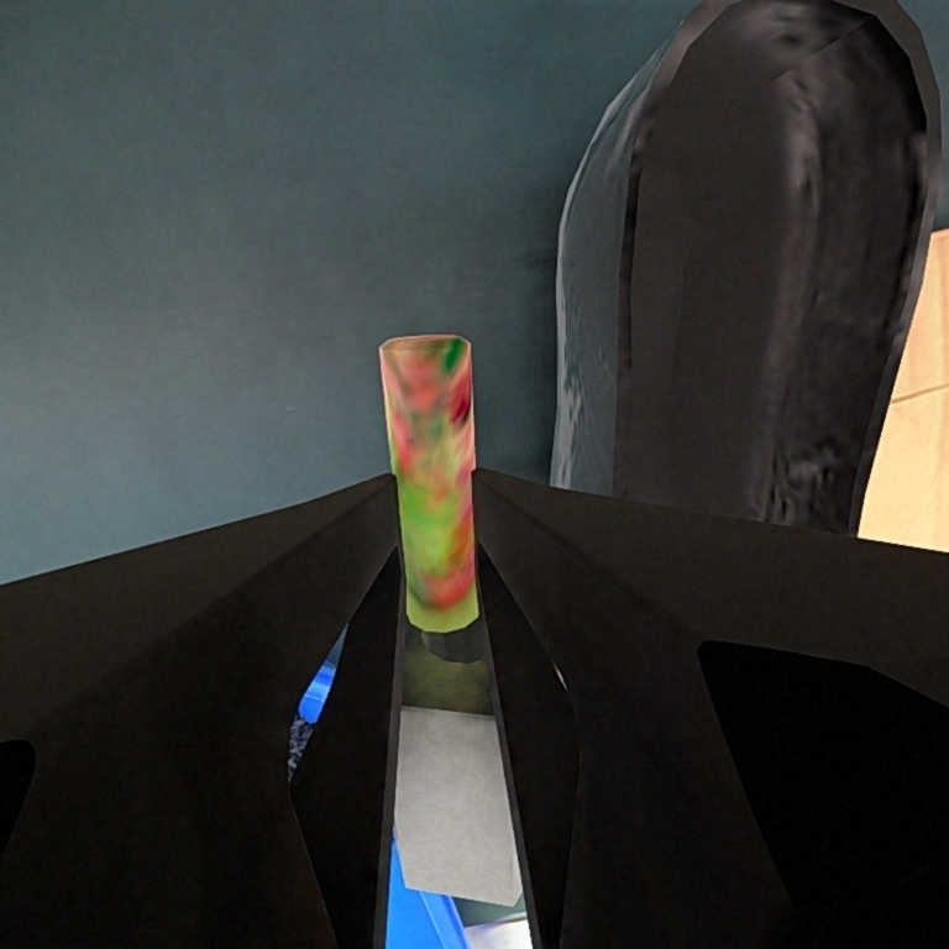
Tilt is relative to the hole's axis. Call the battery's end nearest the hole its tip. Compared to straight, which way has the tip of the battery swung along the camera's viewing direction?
Toward the camera
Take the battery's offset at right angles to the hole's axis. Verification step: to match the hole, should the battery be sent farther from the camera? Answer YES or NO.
NO
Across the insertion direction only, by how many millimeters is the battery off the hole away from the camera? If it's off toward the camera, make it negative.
+1.6 mm
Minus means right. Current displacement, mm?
3.7 mm
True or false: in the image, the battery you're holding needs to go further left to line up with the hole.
False
